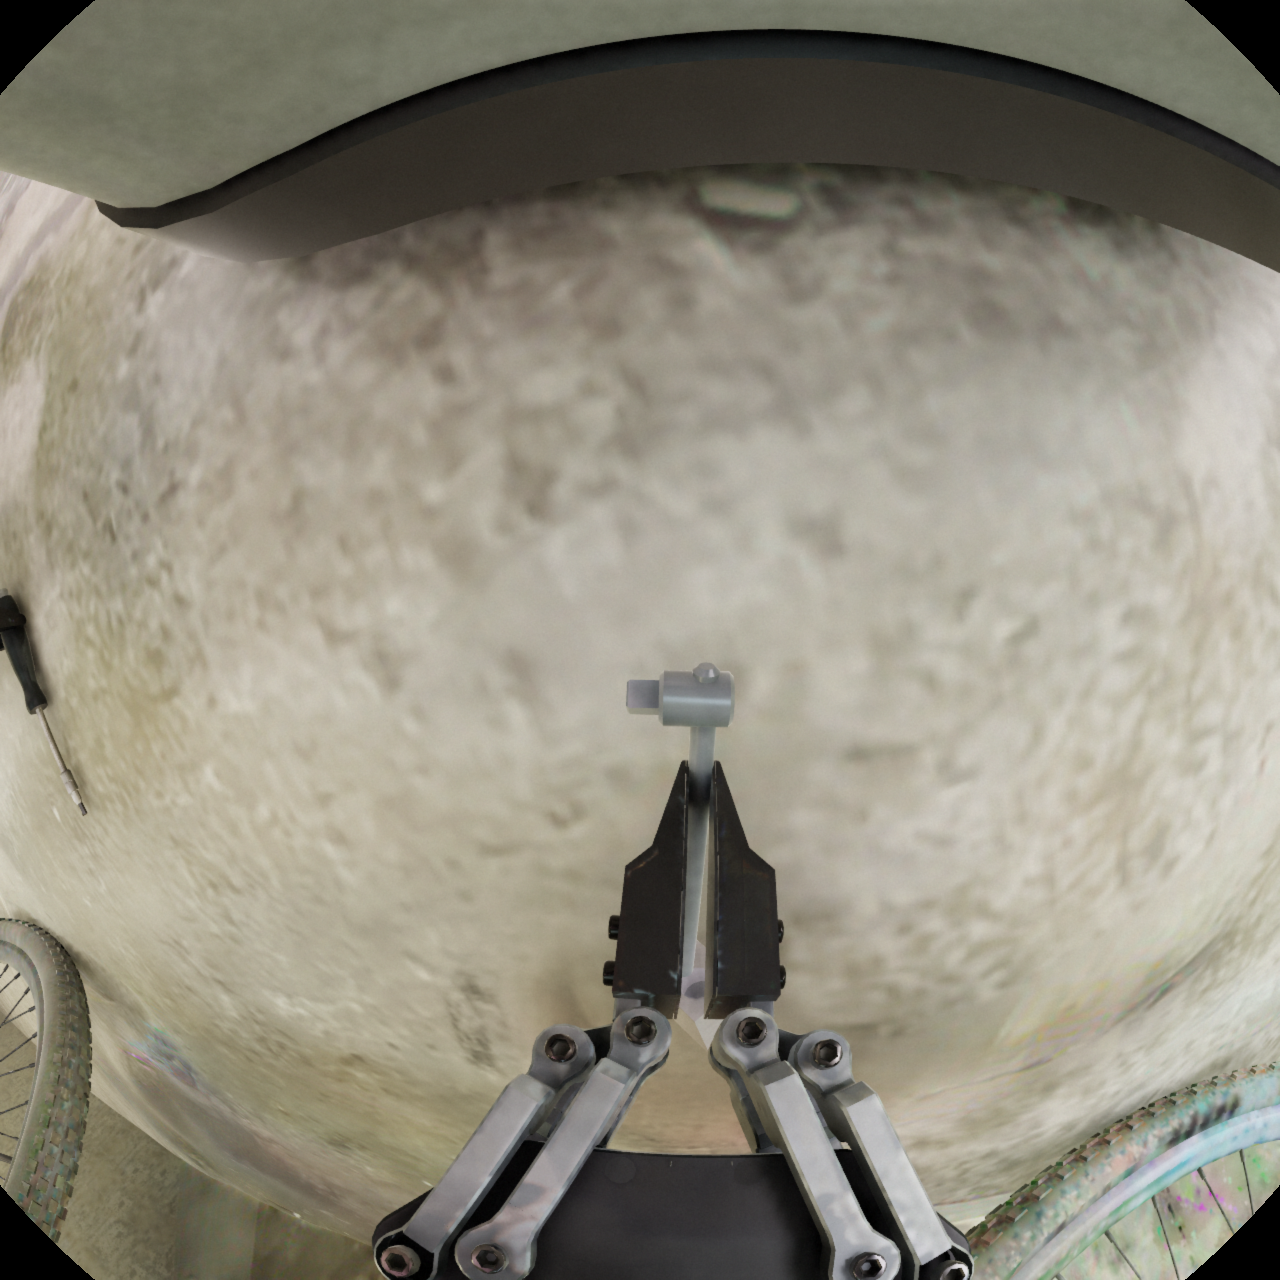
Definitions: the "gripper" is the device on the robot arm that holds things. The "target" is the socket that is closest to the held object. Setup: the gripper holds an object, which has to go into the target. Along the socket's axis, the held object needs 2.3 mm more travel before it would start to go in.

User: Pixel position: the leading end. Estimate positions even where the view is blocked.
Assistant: [683, 971]
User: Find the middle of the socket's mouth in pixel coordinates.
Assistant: [696, 983]
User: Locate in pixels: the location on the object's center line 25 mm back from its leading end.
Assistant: [687, 926]
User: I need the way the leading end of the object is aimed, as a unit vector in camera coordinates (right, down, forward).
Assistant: [0.00, 0.92, 0.40]
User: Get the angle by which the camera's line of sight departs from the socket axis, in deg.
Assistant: 28 deg
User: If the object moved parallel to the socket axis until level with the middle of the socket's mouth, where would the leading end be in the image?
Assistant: [684, 974]
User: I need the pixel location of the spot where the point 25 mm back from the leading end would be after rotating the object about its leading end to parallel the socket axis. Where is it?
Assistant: [668, 934]
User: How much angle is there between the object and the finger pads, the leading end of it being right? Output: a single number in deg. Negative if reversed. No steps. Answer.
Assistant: 0
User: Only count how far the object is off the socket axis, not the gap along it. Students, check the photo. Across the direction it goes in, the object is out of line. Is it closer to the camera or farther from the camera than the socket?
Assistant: Farther
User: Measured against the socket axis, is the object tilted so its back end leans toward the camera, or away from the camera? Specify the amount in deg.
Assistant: Away, 2 deg
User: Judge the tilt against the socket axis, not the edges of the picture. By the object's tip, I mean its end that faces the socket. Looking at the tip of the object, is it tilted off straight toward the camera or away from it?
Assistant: Toward
